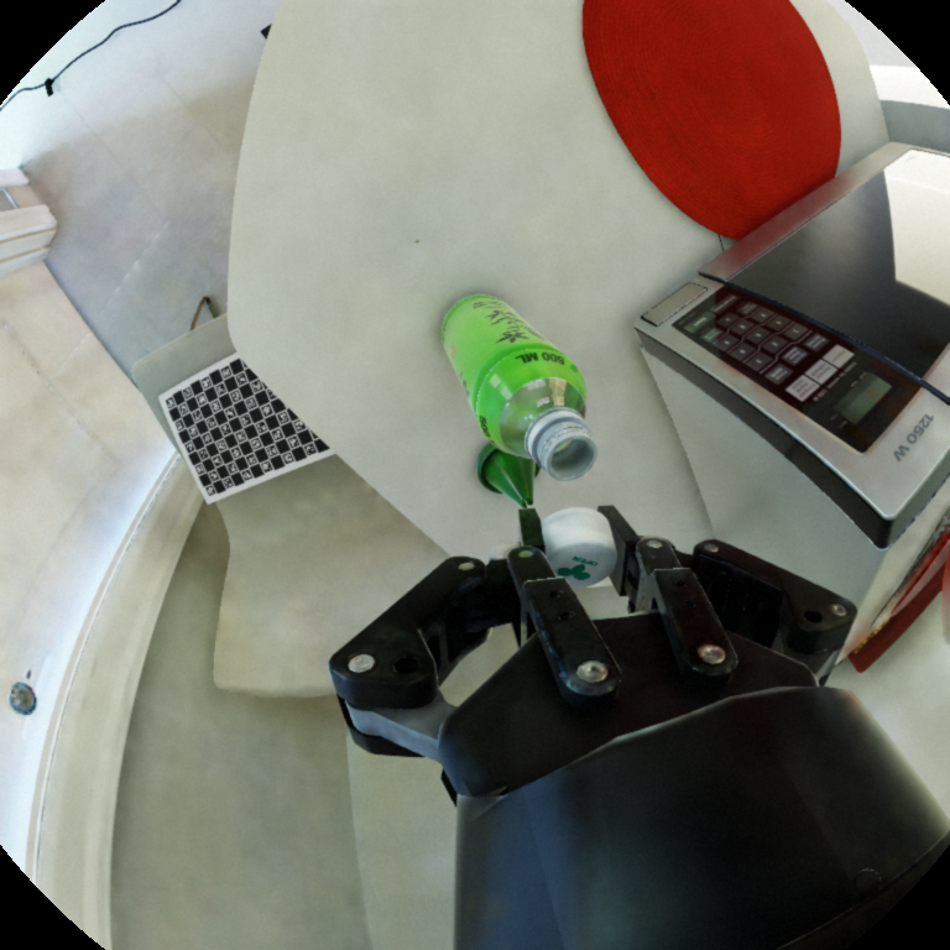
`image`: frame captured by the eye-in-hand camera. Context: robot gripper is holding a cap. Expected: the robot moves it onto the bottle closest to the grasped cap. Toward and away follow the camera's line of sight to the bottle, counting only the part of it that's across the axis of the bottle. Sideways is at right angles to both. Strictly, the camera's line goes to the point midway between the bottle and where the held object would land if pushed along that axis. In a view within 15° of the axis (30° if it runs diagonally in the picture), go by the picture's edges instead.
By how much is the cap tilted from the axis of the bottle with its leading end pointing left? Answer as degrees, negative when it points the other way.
-12.5
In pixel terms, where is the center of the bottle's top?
[572, 459]
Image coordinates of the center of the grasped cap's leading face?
[572, 533]
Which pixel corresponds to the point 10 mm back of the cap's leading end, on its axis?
[576, 552]
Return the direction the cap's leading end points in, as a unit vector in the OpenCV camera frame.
[0.01, -0.64, 0.76]
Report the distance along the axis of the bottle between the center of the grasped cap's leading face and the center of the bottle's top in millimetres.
37.0 mm
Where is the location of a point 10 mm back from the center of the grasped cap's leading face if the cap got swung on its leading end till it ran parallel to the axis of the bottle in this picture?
[581, 551]
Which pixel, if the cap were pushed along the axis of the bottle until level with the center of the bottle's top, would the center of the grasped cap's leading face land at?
[541, 477]
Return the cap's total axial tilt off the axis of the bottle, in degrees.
13.0
